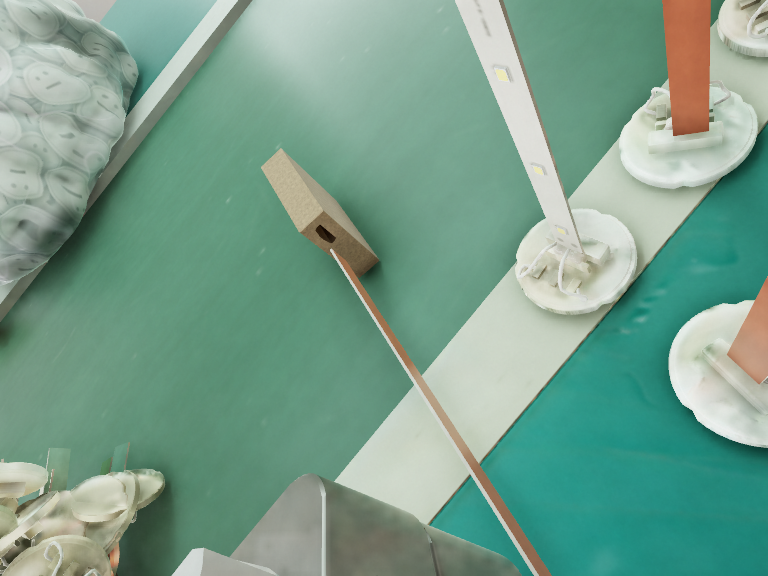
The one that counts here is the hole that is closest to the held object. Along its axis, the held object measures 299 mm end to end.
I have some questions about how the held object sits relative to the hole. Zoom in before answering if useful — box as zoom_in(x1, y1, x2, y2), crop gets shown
zoom_in(260, 190, 400, 330)
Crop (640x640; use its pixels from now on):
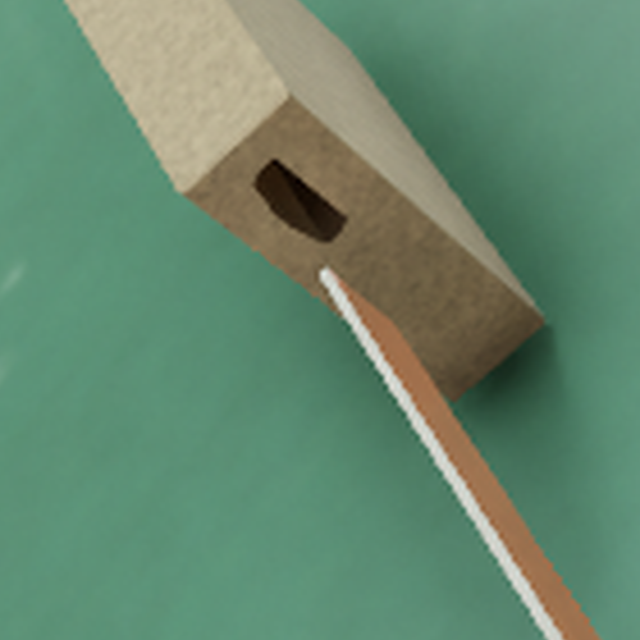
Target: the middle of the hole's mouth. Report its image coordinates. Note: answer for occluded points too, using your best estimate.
x=298, y=205
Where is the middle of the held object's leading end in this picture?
x=356, y=298
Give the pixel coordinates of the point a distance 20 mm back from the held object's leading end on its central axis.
x=441, y=439
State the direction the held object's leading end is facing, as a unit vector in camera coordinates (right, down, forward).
[-0.41, -0.62, 0.67]
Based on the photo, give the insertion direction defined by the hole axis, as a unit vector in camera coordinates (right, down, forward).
[-0.46, -0.65, 0.60]
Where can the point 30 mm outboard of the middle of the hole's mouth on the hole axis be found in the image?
x=431, y=411
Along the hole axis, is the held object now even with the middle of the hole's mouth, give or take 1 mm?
no
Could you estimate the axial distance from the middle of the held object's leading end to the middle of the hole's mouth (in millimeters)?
17.1
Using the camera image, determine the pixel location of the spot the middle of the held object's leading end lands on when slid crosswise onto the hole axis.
x=371, y=318
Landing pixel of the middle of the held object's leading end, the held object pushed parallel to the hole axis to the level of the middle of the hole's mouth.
x=283, y=185
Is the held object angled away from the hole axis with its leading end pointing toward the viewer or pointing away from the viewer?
away
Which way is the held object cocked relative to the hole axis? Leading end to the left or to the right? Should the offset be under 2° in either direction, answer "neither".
neither
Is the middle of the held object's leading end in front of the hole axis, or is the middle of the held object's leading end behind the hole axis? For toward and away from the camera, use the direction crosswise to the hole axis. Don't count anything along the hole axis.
in front
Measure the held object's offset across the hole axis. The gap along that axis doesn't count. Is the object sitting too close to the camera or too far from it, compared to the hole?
Too close
